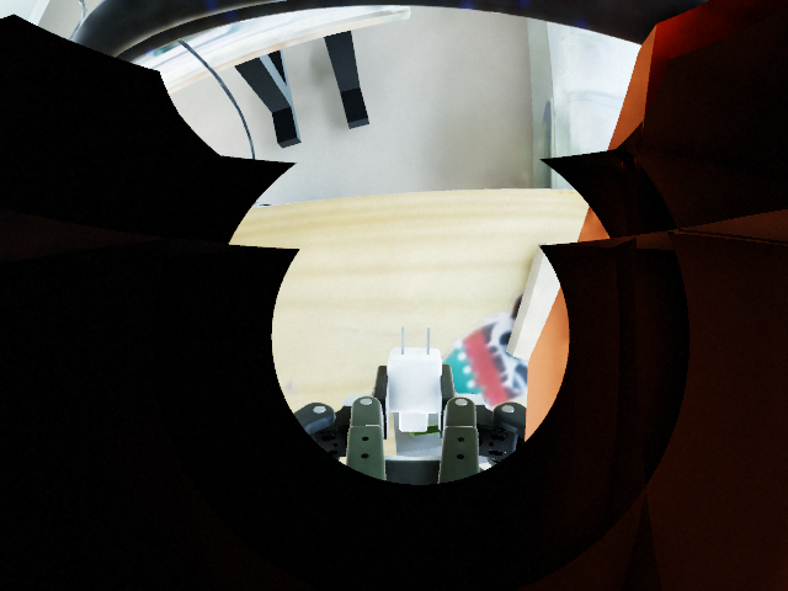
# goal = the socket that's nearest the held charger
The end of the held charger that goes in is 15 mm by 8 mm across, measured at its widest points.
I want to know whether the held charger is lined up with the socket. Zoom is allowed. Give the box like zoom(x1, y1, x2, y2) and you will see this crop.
zoom(320, 330, 470, 480)
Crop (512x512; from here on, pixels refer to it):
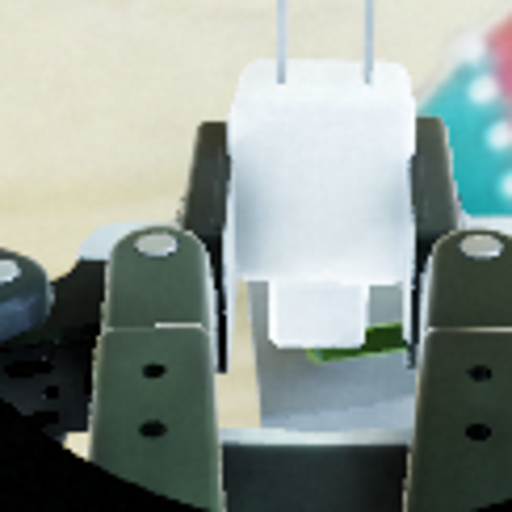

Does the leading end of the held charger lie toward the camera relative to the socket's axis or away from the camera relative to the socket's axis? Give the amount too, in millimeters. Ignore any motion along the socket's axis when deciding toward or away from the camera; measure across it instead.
Toward, 6 mm

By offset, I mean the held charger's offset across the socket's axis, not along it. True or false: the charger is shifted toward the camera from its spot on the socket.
True

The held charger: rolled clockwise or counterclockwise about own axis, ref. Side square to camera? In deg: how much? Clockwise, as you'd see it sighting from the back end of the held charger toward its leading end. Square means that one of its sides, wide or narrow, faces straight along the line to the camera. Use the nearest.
Clockwise, 1°

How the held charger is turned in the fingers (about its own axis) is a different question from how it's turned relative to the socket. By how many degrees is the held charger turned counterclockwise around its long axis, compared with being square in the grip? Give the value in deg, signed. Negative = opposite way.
-1

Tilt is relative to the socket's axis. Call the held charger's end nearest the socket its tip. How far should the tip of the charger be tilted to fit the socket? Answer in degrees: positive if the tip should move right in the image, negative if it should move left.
+8°

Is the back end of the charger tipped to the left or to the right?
right

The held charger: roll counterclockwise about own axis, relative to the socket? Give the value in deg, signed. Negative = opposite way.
-7
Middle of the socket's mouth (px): (361, 342)
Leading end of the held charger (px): (316, 338)
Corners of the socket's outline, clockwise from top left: (310, 337), (405, 322), (414, 346), (315, 362)
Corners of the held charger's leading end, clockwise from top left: (271, 325), (364, 328), (364, 351), (268, 348)
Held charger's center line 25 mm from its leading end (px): (321, 193)
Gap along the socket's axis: 5 mm
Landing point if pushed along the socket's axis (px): (320, 364)
